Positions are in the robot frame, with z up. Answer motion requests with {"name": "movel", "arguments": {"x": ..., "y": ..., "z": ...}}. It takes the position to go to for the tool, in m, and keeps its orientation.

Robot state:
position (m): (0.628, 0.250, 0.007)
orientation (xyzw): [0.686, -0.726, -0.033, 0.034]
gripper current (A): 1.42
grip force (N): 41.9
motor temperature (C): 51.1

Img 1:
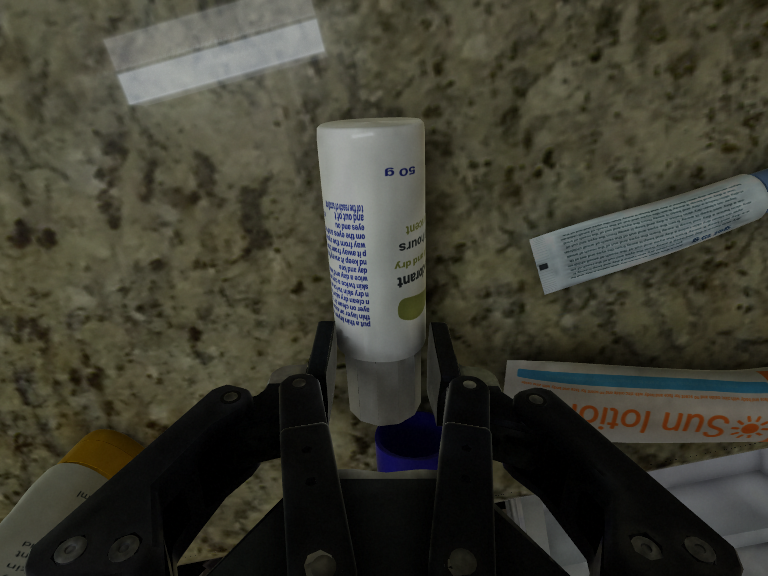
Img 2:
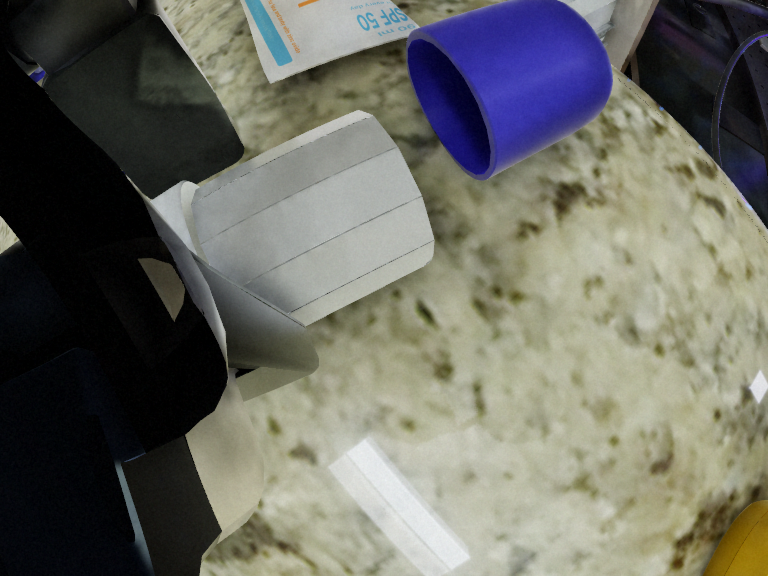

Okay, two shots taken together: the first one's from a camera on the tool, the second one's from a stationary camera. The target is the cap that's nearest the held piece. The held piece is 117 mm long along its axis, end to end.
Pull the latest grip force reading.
41.9 N
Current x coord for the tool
0.628
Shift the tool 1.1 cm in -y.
{"name": "movel", "arguments": {"x": 0.628, "y": 0.239, "z": 0.007}}
